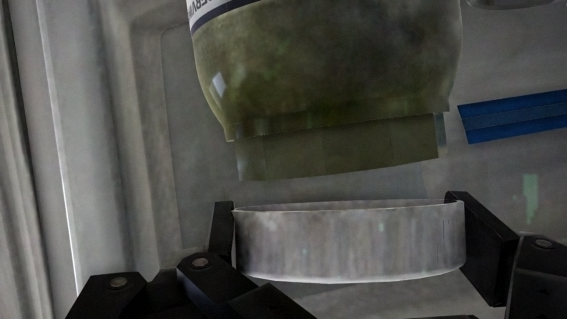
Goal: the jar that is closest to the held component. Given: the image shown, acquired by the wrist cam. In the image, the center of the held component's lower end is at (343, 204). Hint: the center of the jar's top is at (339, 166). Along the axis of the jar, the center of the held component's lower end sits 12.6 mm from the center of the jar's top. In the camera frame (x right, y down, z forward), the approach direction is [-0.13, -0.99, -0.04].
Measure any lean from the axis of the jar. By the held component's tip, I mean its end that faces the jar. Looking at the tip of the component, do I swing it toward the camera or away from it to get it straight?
Toward
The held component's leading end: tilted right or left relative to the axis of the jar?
right
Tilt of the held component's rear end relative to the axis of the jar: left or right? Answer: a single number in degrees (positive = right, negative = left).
-4
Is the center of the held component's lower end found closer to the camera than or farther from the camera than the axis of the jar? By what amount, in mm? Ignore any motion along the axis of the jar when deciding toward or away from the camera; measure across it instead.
Can't tell exactly from this view: somewhere between 3.0 mm closer and 16.0 mm farther. A closer look or another angle would help.
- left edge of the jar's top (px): (240, 178)
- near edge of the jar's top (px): (341, 175)
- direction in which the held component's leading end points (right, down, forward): [-0.04, -1.00, 0.06]
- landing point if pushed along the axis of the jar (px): (338, 166)
